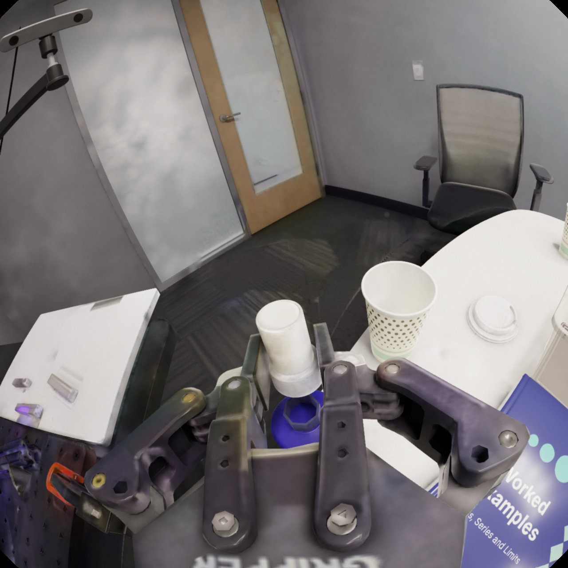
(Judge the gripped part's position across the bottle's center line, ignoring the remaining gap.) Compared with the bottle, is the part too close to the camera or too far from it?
Too far
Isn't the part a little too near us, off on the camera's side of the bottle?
No
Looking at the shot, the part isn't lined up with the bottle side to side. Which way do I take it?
Left
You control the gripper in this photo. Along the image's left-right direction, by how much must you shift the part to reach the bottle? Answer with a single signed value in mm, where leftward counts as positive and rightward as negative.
+5.4 mm
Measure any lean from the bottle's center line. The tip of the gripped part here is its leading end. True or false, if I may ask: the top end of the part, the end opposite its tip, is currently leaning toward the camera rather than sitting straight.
False
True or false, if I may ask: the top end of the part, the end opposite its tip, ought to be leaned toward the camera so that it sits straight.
True
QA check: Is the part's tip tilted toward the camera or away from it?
The tip is tilted 4° toward the camera.
